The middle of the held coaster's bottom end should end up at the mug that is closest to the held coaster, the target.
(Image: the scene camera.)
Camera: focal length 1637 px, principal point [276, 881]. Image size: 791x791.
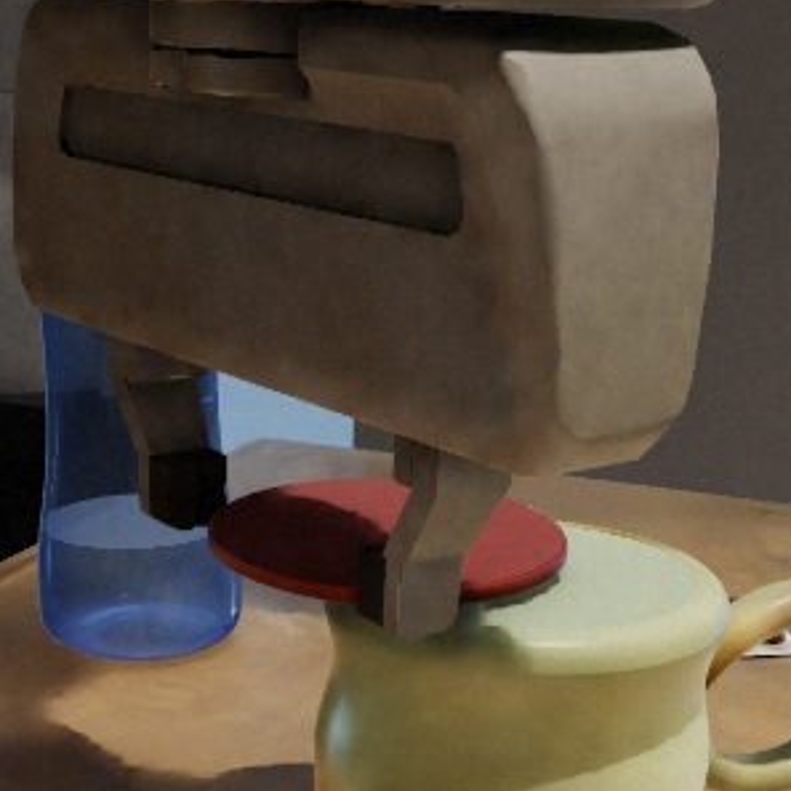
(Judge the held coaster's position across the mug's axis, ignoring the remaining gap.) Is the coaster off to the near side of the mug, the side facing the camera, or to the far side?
far
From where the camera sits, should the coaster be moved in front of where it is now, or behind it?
in front
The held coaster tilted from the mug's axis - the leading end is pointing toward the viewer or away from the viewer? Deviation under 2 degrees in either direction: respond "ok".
ok
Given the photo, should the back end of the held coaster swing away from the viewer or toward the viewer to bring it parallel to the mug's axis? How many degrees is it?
Away, 1 degree
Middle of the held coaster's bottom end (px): [386, 544]
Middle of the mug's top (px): [525, 570]
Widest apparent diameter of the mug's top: 384 px
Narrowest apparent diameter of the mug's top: 120 px
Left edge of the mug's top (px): [335, 562]
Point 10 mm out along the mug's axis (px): [528, 531]
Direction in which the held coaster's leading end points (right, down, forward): [-0.02, 0.87, 0.50]
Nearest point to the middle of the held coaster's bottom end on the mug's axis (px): [526, 557]
